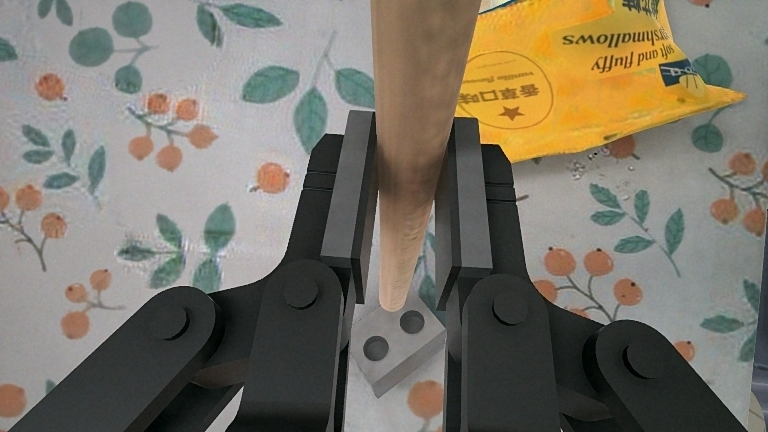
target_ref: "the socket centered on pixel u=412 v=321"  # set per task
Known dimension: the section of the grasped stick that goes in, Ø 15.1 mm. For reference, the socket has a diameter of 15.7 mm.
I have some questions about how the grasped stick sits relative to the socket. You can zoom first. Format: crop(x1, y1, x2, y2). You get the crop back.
crop(310, 230, 450, 370)
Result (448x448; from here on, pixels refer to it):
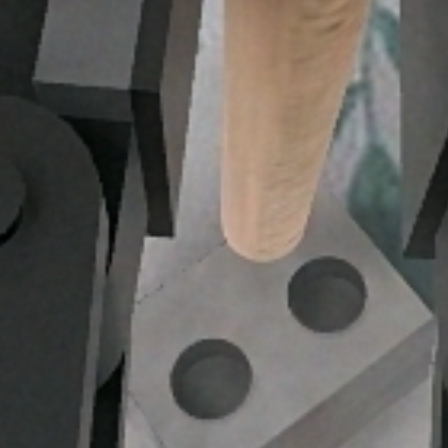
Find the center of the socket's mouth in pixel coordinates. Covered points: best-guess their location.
(326, 294)
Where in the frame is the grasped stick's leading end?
(263, 220)
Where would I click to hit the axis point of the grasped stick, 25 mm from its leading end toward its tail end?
(267, 186)
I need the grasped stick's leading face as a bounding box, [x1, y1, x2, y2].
[221, 179, 305, 262]
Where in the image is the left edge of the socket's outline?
(286, 299)
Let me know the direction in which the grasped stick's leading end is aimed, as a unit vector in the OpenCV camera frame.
[0.00, 0.41, 0.91]
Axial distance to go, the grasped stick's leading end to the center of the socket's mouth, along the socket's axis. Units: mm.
31.6 mm
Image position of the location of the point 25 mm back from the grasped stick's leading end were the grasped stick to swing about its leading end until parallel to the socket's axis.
(251, 153)
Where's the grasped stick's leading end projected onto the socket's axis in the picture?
(320, 225)
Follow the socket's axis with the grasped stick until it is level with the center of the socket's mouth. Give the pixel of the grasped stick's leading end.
(275, 289)
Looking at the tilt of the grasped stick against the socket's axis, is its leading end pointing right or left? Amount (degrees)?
Left, 4.1°
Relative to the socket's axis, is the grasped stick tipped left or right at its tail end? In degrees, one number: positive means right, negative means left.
4.1
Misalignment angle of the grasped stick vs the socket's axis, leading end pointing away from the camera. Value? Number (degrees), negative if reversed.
13.3
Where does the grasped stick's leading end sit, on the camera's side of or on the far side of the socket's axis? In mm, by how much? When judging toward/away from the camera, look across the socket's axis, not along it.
Far side, 2.4 mm
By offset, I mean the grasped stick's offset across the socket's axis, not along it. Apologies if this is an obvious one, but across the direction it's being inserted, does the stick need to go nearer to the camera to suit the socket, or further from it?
nearer
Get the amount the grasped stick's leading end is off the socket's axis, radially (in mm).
10.2 mm
